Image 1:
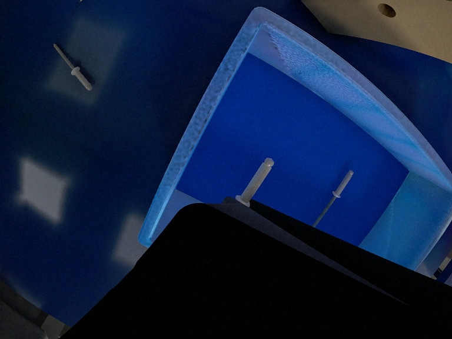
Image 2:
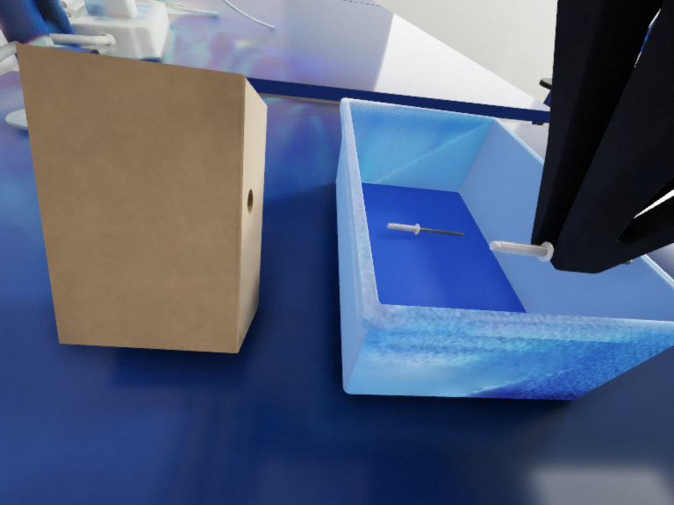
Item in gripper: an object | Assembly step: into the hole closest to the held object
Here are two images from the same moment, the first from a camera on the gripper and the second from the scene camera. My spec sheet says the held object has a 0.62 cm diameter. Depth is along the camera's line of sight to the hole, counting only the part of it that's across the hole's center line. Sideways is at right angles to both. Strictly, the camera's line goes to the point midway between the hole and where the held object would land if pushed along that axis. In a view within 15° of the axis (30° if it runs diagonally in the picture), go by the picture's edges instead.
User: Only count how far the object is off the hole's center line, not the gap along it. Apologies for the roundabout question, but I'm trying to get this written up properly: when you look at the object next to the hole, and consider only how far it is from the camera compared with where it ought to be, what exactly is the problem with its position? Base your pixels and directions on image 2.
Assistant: It's too close to the camera

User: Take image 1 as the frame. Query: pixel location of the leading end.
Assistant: (271, 158)

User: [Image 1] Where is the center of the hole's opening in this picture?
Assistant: (386, 10)

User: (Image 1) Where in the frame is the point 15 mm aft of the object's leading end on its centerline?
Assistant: (247, 195)

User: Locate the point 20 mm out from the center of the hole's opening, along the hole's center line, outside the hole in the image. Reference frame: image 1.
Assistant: (369, 47)

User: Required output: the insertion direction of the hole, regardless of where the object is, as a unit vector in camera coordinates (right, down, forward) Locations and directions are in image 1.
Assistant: [0.49, -0.83, -0.27]

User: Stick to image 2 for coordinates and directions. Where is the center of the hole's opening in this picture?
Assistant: (250, 201)

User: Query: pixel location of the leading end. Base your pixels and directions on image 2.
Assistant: (490, 245)

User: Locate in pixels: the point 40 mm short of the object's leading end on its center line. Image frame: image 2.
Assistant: (612, 259)

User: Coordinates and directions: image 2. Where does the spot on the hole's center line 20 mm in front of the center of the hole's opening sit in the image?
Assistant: (316, 208)

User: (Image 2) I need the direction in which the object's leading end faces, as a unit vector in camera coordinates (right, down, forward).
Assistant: [-0.99, -0.11, -0.09]

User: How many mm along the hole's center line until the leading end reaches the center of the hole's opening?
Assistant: 72.1 mm

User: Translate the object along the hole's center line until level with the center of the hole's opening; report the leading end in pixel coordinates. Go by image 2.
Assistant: (242, 222)
